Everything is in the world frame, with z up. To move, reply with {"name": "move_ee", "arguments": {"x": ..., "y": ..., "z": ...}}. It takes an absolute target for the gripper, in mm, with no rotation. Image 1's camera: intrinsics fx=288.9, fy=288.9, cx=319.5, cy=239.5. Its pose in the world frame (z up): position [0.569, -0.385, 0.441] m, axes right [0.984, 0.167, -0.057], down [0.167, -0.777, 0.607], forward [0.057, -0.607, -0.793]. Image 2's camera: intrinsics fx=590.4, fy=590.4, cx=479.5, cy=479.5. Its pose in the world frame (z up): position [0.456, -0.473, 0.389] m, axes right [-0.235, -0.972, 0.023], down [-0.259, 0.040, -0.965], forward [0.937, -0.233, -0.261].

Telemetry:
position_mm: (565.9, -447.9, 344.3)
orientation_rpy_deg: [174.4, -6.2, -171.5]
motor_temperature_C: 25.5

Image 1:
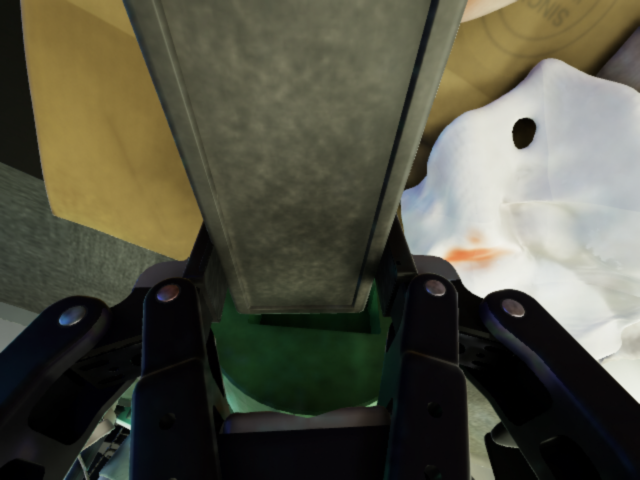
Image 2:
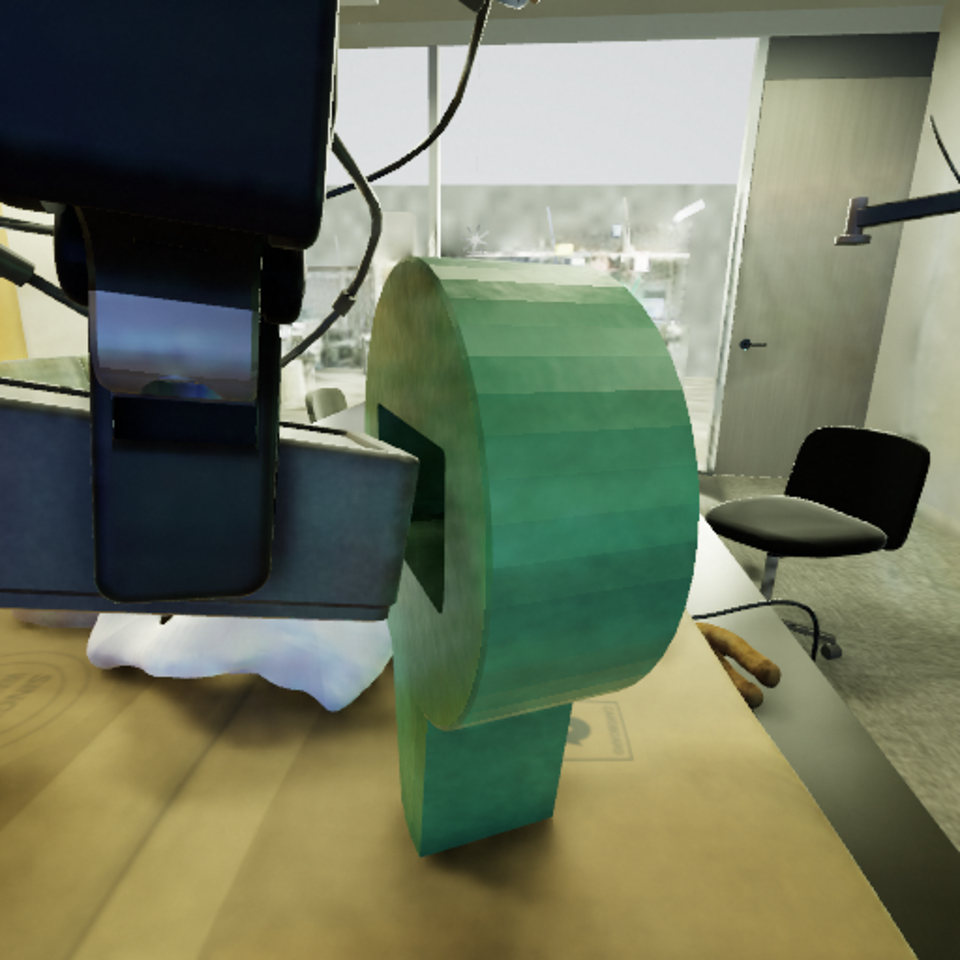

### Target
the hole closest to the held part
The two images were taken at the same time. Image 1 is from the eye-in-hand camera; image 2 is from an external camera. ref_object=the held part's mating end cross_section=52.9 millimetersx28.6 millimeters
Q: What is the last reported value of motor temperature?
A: 25.5 C

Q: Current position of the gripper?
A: (565.9, -447.9, 344.3)
